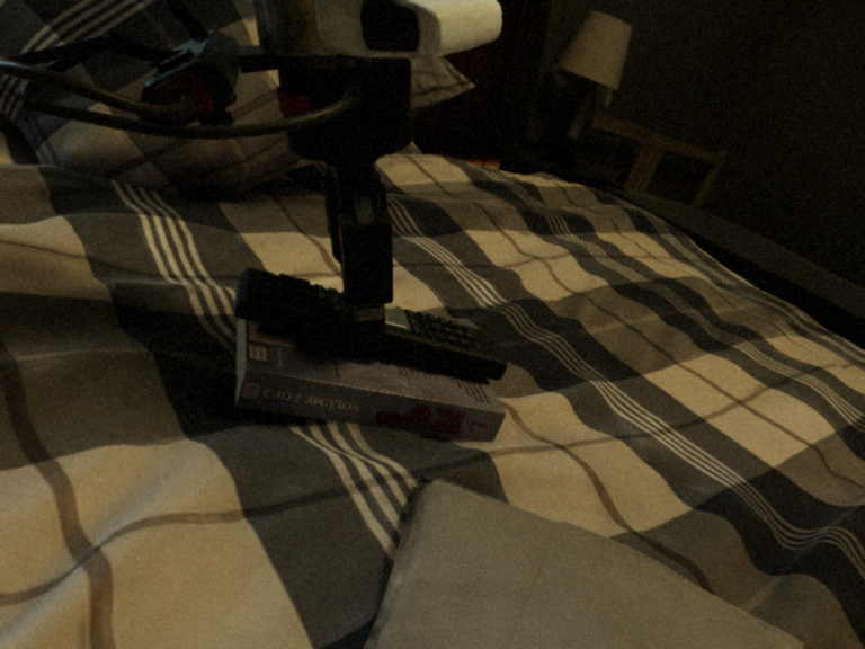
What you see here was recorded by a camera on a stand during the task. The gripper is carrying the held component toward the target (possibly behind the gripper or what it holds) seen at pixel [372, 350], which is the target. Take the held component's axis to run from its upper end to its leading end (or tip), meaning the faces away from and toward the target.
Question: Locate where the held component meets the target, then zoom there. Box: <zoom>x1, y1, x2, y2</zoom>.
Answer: <zoom>150, 60, 660, 570</zoom>
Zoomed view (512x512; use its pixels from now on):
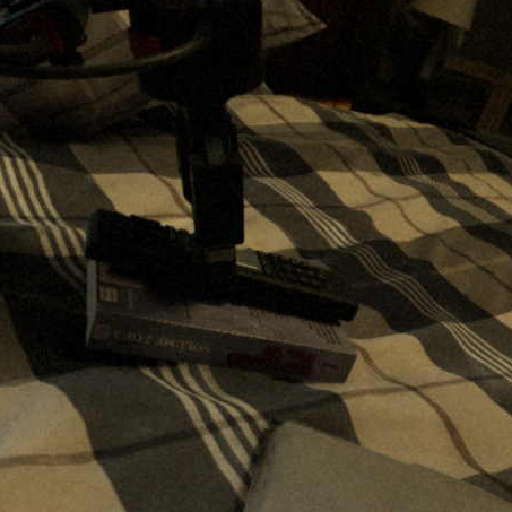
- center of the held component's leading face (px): (222, 279)
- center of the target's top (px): (223, 291)
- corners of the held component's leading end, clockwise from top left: (88, 233), (333, 295), (348, 323), (85, 261)
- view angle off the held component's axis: 65.2°
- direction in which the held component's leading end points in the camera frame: [-0.36, 0.85, 0.37]
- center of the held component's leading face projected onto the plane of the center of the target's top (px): (220, 285)

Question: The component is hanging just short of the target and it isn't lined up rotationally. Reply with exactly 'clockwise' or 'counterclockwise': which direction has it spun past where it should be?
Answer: clockwise

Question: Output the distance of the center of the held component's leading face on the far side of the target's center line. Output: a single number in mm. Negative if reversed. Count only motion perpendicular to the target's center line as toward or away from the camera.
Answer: 6.7

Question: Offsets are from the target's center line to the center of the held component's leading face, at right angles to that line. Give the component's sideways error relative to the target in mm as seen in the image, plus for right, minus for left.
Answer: -3.2 mm

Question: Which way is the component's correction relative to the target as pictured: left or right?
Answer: Right
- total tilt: 1.8°
